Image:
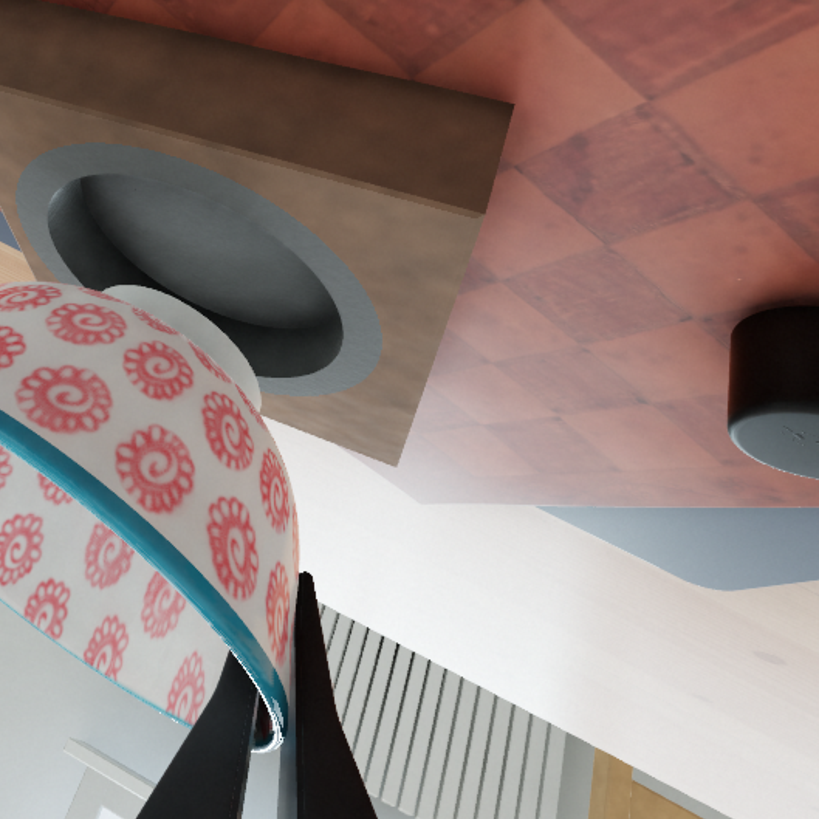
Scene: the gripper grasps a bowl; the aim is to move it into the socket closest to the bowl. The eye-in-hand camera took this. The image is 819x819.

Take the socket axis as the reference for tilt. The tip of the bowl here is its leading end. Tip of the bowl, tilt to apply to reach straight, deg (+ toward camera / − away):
6.4°

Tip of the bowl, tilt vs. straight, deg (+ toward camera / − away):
-6.4°
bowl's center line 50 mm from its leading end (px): x=48, y=526

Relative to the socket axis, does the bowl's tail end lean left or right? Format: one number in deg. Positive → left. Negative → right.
+8.7

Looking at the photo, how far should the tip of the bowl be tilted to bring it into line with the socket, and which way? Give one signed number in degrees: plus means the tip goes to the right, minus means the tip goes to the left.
-8.7°
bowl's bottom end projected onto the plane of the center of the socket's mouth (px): x=202, y=305
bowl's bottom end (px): x=175, y=356

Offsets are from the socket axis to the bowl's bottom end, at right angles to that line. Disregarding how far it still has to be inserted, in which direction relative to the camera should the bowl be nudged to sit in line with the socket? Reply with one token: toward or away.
toward

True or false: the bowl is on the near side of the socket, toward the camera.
False
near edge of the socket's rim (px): x=227, y=207

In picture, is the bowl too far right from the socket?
Yes

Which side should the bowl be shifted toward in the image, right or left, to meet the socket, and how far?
Left, 5.5 mm
